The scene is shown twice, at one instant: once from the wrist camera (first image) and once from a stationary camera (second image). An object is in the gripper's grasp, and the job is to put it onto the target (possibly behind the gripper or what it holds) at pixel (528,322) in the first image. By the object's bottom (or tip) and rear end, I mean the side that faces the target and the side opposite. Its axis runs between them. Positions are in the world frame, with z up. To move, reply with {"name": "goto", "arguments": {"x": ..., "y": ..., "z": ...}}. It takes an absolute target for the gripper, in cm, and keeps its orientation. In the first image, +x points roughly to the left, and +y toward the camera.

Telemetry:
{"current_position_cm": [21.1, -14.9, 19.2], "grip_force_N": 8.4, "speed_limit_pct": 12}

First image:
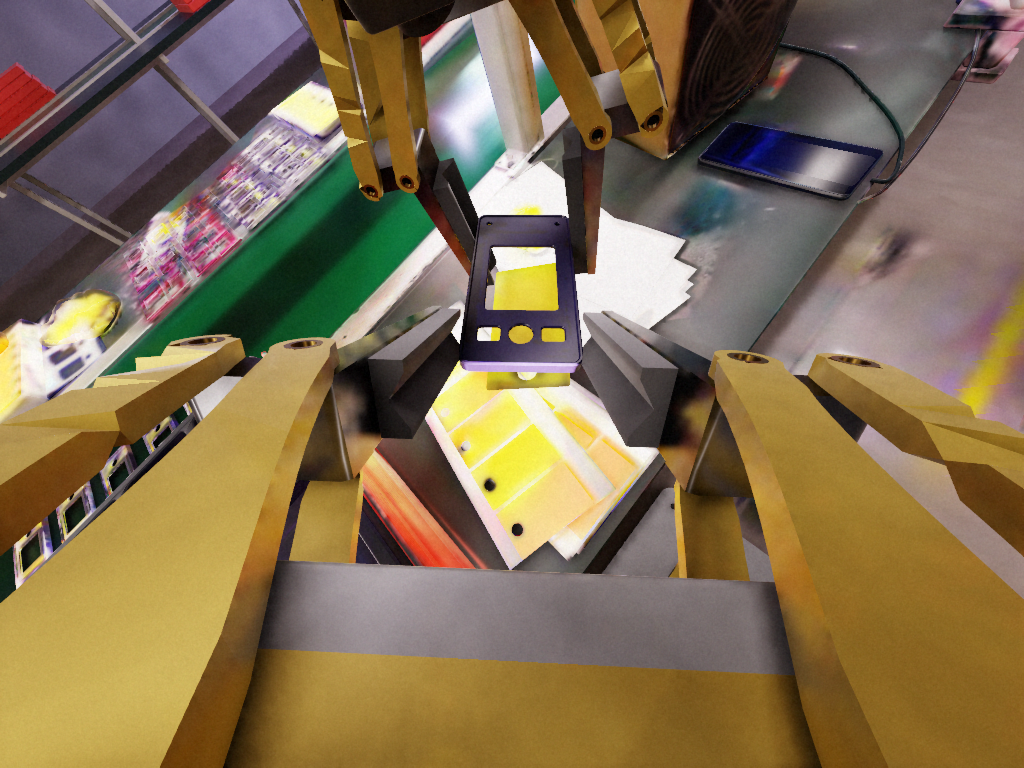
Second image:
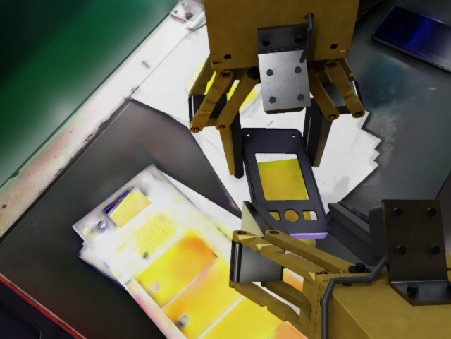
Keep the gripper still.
{"name": "goto", "arguments": {"x": 21.1, "y": -14.9, "z": 19.2}}
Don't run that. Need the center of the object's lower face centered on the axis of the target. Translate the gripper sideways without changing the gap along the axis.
{"name": "goto", "arguments": {"x": 21.3, "y": -14.2, "z": 19.2}}
